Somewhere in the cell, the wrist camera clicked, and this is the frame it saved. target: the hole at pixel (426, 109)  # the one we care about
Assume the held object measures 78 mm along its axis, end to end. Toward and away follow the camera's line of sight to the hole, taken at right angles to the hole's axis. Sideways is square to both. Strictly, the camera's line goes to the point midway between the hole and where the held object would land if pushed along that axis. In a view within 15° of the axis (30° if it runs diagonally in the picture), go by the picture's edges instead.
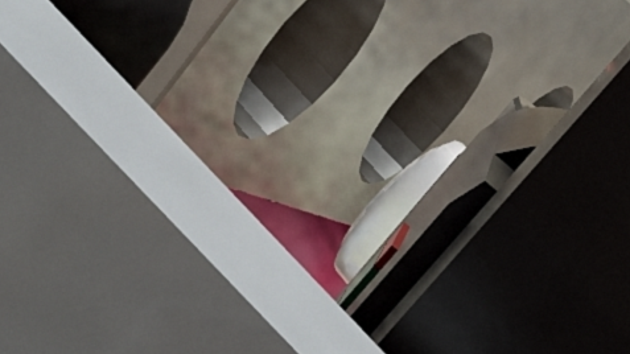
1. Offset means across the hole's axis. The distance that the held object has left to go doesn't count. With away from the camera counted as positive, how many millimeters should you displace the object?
-6 mm
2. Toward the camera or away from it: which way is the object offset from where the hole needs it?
Away
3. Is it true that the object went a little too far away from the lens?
Yes
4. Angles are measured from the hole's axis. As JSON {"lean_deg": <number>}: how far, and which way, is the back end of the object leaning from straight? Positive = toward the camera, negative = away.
{"lean_deg": -10}
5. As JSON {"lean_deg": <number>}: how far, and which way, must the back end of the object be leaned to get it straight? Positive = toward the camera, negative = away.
{"lean_deg": 10}
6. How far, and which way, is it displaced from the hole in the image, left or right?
12 mm left
